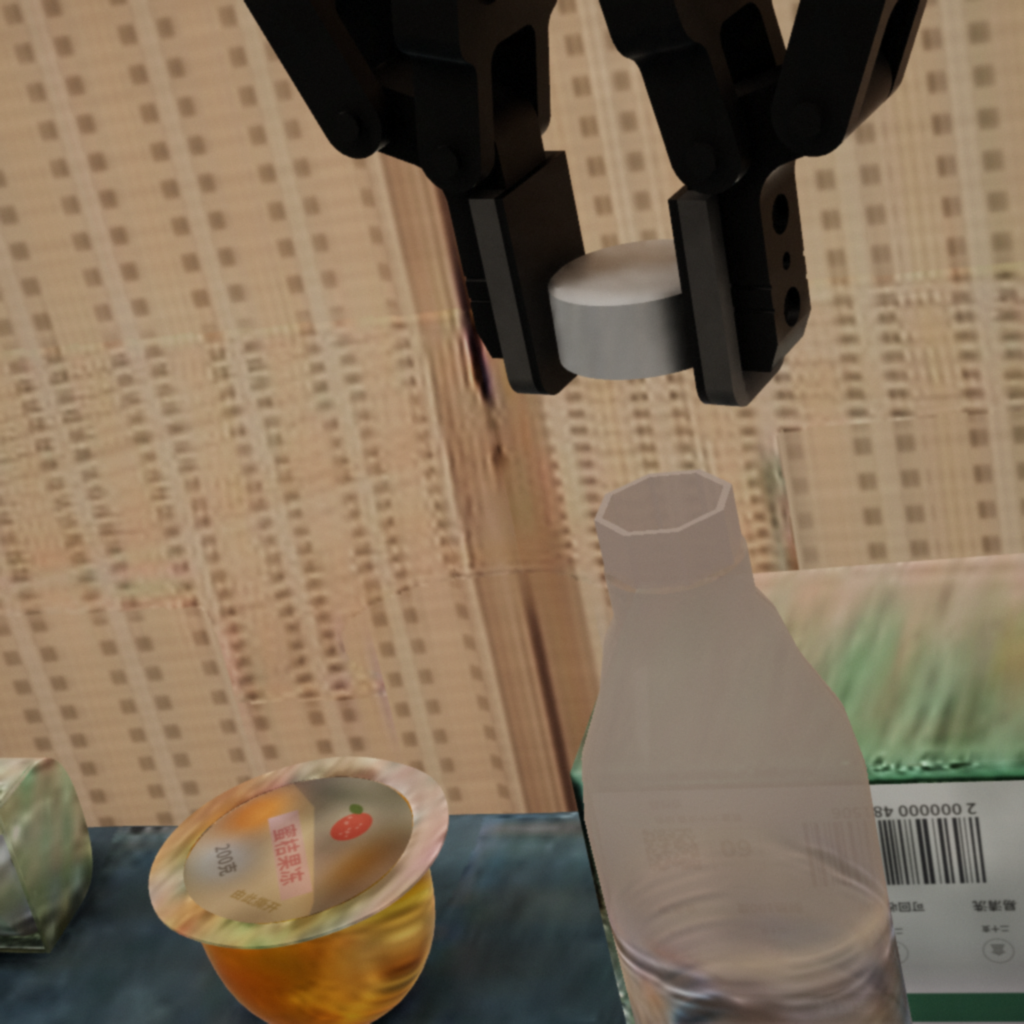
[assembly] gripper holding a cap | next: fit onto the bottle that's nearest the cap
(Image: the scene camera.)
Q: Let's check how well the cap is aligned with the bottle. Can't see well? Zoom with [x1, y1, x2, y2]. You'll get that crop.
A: [450, 160, 930, 640]
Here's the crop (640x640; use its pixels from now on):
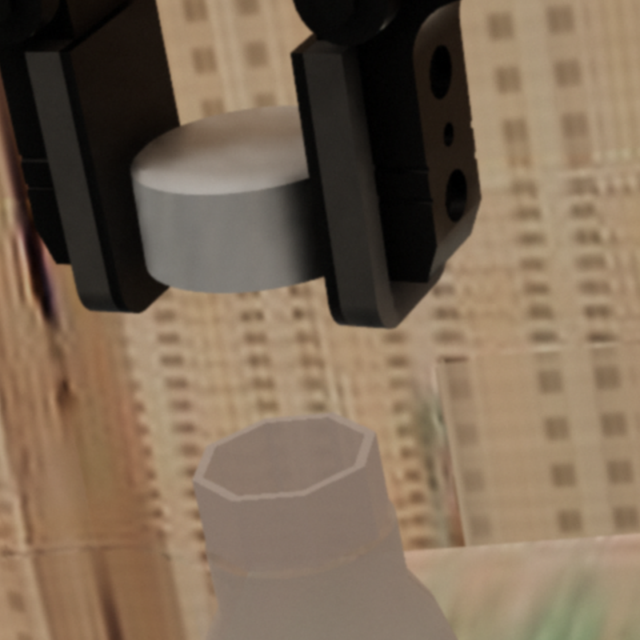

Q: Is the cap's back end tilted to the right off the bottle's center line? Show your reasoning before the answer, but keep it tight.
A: Lower end at [263, 246]
10 mm back along its center line: [252, 173]
If it were straight, that would be at [248, 174]
The difference has a component of 4.0 px to the right
At about 7.95 px/mm, that's 4.0 / 7.95 = 0.5 mm
Its back end leans asin(0.5 / 10) = 3° that way, so its lower end points to the left
So: Yes

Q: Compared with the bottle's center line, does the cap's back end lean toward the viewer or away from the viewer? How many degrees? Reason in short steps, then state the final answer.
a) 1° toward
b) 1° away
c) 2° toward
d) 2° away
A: Lower end at [263, 246]
10 mm back along its center line: [252, 173]
If it were straight, that would be at [248, 174]
The difference has a component of 0.8 px away from the viewer
At about 2.8 px/mm, that's 0.8 / 2.8 = 0.3 mm
Its back end leans asin(0.3 / 10) = 2° that way, so its lower end points toward the viewer
So: d
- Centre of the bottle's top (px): [283, 455]
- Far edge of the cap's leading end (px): [254, 207]
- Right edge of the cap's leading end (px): [381, 227]
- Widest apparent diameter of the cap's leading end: 238 px
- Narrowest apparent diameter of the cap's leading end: 83 px
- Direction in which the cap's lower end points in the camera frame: [0.16, 0.90, 0.41]
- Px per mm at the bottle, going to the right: 7.6
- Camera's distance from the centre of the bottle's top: 38.0 cm
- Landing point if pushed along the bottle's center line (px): [305, 452]
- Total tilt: 3°
